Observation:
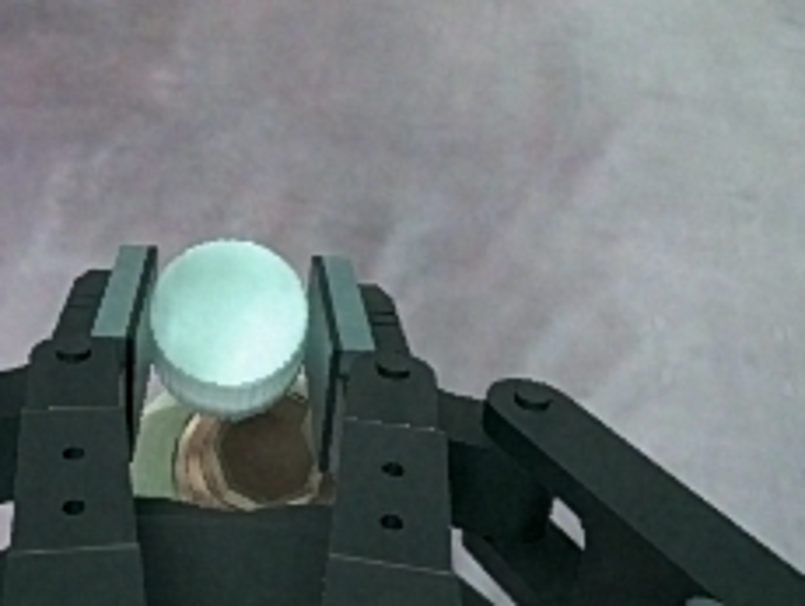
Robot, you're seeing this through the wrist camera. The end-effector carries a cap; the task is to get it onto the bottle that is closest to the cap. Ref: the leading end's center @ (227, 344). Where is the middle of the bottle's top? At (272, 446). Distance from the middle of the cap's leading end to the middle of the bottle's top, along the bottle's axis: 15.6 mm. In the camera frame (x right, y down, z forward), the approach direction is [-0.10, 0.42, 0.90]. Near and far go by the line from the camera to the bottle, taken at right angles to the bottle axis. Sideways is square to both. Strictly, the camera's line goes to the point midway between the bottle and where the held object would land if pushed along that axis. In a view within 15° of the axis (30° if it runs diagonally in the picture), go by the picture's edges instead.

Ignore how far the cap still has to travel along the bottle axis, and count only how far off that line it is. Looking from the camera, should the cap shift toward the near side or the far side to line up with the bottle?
Near side
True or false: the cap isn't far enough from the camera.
False
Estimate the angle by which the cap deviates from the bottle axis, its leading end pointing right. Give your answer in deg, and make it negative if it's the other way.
5
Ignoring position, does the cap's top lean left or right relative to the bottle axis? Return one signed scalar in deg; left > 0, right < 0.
5
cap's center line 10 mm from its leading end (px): (228, 323)
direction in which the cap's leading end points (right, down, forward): [-0.03, 0.49, 0.87]
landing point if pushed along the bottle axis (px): (221, 369)
